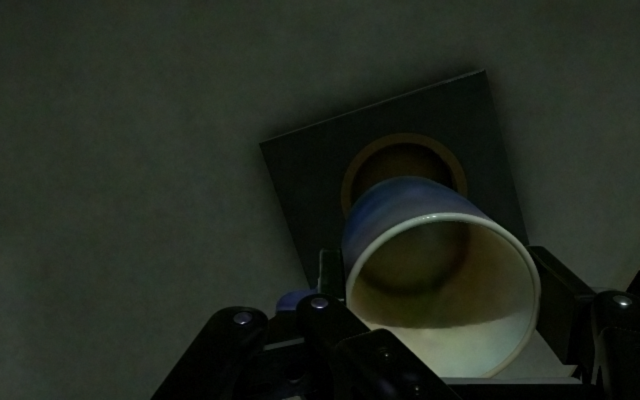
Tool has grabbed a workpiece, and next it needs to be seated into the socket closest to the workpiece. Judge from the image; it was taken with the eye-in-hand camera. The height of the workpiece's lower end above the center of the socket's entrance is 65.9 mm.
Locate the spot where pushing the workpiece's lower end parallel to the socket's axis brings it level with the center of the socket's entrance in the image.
[388, 202]

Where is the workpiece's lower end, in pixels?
[404, 234]

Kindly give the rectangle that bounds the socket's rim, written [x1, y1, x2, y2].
[350, 142, 457, 247]

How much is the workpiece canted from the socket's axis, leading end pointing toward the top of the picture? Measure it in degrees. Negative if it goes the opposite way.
+4

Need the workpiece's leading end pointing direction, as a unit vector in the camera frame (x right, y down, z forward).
[0.00, -0.28, 0.96]

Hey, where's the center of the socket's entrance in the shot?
[403, 196]

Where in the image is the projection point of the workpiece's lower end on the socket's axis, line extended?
[424, 225]

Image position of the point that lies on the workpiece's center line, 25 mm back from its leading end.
[415, 256]

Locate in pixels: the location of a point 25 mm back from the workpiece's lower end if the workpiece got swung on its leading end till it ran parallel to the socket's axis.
[413, 252]

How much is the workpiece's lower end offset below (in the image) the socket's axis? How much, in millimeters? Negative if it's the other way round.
+4.1

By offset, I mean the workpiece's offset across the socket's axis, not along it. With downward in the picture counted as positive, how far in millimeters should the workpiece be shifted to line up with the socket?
-4.1 mm

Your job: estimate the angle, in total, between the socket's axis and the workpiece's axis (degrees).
5
